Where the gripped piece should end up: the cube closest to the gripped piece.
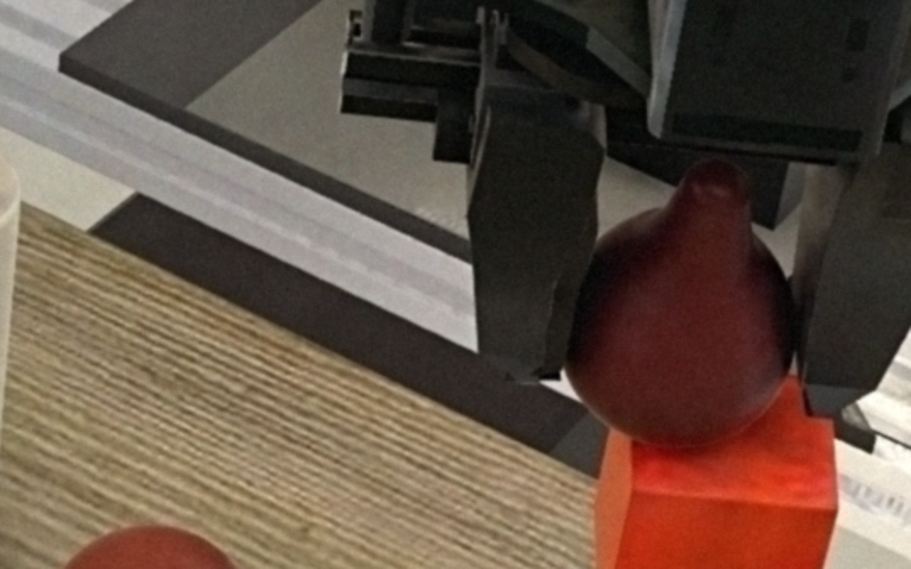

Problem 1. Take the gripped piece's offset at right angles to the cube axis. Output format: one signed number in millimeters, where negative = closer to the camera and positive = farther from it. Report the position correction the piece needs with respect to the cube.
-3.7
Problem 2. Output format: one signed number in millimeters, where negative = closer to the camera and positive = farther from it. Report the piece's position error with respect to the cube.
3.7
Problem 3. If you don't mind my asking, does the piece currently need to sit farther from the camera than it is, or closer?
closer
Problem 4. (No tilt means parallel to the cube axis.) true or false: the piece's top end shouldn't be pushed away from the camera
false
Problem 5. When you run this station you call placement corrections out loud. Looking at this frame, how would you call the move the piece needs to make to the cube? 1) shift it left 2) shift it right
2
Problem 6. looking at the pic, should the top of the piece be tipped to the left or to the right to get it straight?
left
